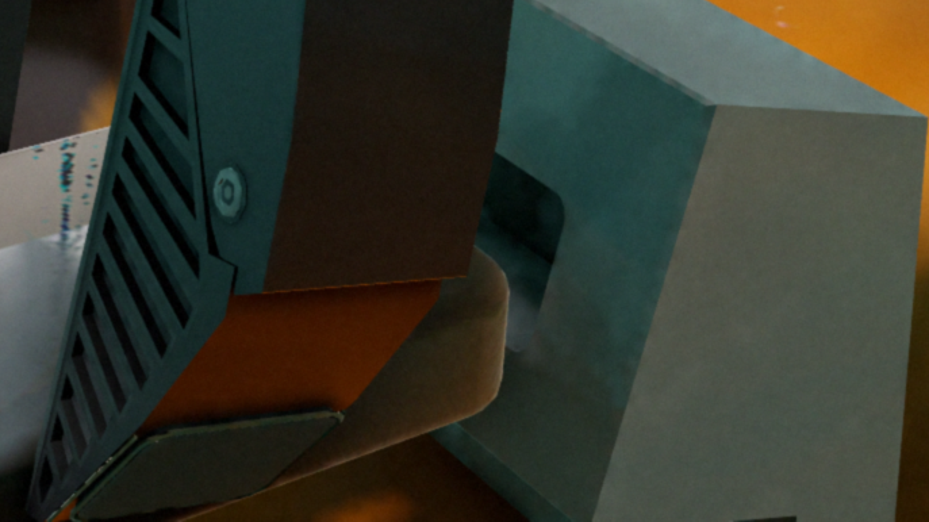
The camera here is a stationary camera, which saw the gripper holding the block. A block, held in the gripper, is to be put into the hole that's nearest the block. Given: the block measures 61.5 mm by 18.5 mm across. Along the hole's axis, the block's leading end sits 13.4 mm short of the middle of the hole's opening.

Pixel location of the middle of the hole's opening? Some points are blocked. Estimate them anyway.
(412, 184)
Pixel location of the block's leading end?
(389, 233)
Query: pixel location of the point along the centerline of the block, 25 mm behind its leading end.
(224, 283)
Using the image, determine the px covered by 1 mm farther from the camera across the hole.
4.2
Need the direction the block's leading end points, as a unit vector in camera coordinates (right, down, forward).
[0.80, -0.25, 0.55]
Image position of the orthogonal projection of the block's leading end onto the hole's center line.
(332, 182)
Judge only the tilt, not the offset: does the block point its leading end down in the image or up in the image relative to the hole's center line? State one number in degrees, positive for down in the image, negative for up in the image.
-15.2
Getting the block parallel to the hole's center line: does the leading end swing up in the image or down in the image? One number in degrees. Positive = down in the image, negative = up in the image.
+15.2
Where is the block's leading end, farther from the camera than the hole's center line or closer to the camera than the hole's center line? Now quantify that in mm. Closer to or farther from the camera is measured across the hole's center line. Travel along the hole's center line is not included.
14 mm closer
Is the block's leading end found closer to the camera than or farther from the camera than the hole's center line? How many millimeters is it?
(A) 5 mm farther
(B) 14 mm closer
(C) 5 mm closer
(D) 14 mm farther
B
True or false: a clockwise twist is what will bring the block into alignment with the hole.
False
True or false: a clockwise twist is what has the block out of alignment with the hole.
True
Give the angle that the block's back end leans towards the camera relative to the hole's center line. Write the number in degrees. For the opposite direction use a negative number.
-3.2
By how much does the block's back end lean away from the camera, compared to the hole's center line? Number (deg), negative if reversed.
+3.2
